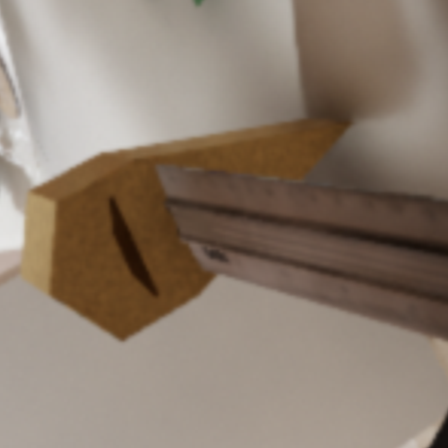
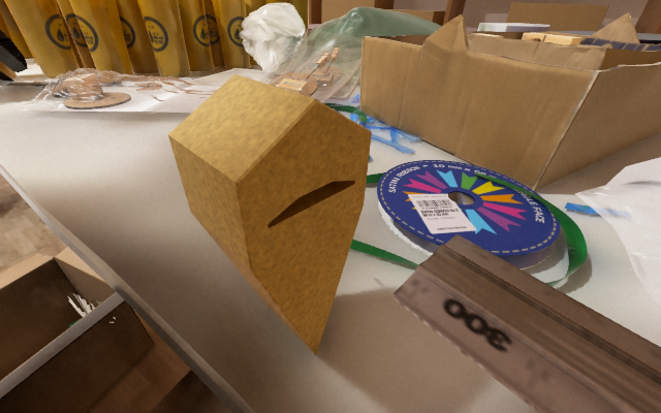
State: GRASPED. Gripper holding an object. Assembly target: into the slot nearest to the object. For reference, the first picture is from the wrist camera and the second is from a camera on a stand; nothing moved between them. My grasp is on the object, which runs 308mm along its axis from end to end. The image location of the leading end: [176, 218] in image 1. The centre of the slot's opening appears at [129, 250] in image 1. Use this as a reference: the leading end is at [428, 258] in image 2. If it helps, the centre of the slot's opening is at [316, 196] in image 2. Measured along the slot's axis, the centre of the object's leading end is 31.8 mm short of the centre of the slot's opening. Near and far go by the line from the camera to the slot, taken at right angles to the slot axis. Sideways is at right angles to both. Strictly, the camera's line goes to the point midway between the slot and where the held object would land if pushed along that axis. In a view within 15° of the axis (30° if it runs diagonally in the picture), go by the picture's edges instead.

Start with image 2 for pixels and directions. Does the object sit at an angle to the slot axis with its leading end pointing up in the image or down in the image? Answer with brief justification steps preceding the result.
Leading end at [428, 258]
30 mm back along its center line: [560, 343]
If it were straight, that would be at [565, 337]
The difference has a component of 7.2 px down in the image
At about 5.03 px/mm, that's 7.2 / 5.03 = 1.4 mm
Its back end leans asin(1.4 / 30) = 3° that way, so its leading end points up in the image
So: Up

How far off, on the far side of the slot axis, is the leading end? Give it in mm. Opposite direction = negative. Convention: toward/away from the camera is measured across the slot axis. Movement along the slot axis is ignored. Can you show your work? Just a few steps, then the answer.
Image 2: leading end at [428, 258], slot at [316, 196]
Image 1: leading end at [176, 218], slot at [129, 250]
Let g be the gap along the axis, d the offset away from image 2's camera, and s the offset downward in image 2
s ≈ -0.7 mm
In image 2 it looks 32.7 mm out along the axis: 0.79 g + 0.62 d = 32.7
In image 1 it looks -12.3 mm across the axis (down is positive): -0.99 d - 0.11 s = -12.3
Solving: g = 31.6 mm, d = 12.5 mm
So: 12.5
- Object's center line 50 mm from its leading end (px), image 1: [261, 237]
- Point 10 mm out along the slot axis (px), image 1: [140, 254]
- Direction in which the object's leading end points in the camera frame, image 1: [-0.44, 0.07, 0.89]
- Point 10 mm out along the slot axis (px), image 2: [342, 211]
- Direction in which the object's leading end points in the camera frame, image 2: [-0.70, -0.47, 0.55]
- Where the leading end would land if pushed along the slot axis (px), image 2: [338, 206]
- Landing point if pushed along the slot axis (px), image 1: [139, 207]
